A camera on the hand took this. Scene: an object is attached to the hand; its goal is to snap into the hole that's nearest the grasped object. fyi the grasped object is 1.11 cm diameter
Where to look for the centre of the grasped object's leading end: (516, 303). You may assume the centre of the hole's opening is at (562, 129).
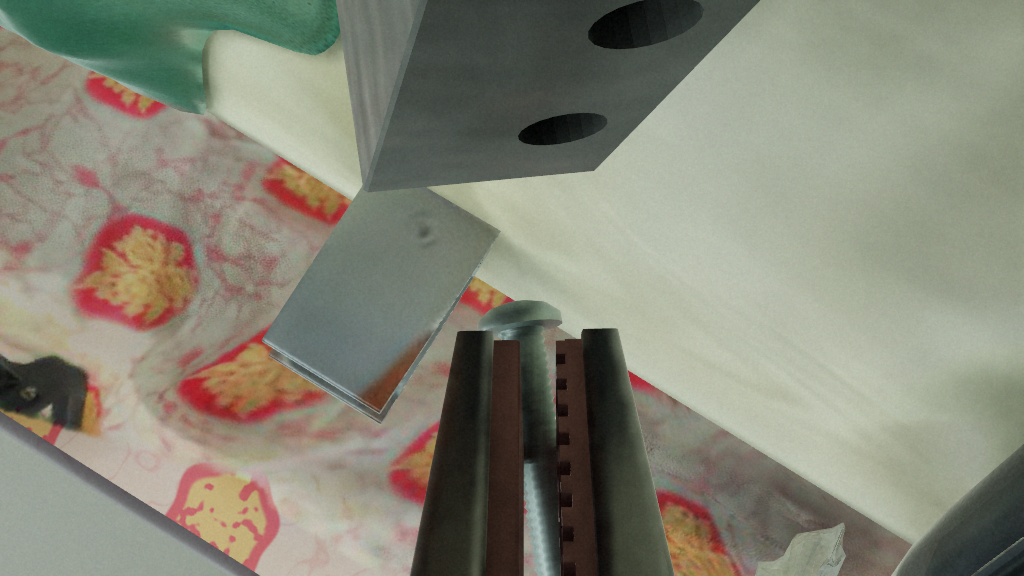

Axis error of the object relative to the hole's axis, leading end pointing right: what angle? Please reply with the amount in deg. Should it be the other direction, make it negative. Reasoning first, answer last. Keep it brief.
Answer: Leading end at (516, 303)
30 mm back along its center line: (552, 536)
If it were straight, that would be at (555, 535)
The difference has a component of 2.6 px left
At about 7.94 px/mm, that's 2.6 / 7.94 = 0.3 mm
Its rear end leans asin(0.3 / 30) = 1° that way, so its leading end points right
Answer: 1
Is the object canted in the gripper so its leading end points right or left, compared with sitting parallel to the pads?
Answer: Left
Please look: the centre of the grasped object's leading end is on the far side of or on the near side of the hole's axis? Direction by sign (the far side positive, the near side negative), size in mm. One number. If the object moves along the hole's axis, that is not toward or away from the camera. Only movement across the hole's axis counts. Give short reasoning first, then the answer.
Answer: Leading end at (516, 303), hole at (562, 129)
Gap along the axis ≈ 21.3 mm
Pushed straight in, it lands at (490, 149)
Its miss has a component of 6.9 px to the far side
Scale that way ≈ 2.28 px/mm
Offset = 6.9 / 2.28 = 3.0 mm
Answer: 3.0
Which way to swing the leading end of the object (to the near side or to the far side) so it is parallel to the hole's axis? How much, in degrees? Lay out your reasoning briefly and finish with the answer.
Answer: If it were straight, the object would be seen about 81° from end-on
It's seen about 79° from end-on
Its rear end leans 81 - 79 = 2° to the near side, so its leading end points to the far side
Answer: Near side, 2 degrees
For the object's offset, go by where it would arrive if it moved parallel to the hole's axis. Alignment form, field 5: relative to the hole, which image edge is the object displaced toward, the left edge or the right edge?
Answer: Left edge
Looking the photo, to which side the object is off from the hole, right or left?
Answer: Left
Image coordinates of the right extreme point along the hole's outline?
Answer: (608, 121)
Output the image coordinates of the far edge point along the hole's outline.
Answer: (563, 143)
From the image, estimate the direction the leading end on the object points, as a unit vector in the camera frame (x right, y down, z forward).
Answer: [-0.15, -0.97, 0.20]
